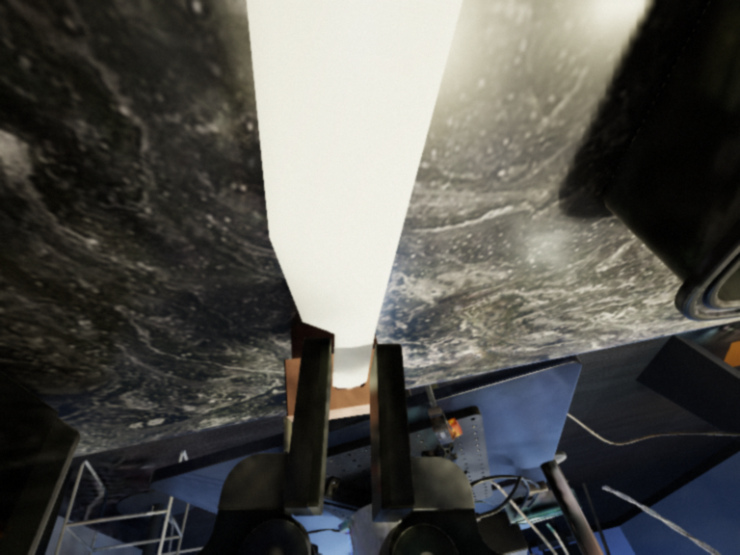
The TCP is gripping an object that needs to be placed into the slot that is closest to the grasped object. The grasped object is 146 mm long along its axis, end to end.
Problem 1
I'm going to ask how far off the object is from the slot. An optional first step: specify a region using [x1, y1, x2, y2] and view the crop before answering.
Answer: [300, 340, 400, 440]
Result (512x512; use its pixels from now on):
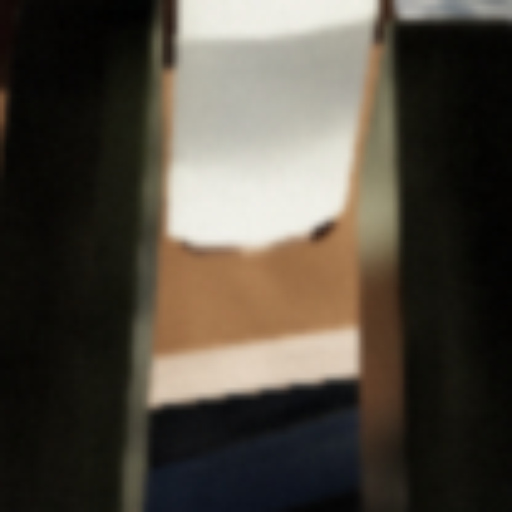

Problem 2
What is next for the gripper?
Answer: Tilt the object's back end 3 deg right, pivoting on its leading end. Shift the object 0.0014 m right and 0.0042 m up in the image. Then slide it straight in.
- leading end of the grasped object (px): (257, 234)
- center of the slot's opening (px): (259, 237)
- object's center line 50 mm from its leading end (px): (253, 68)
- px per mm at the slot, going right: 11.2
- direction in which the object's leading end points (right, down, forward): [-0.04, 0.44, 0.90]
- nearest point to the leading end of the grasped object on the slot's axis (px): (277, 179)
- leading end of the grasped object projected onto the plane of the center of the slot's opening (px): (242, 285)
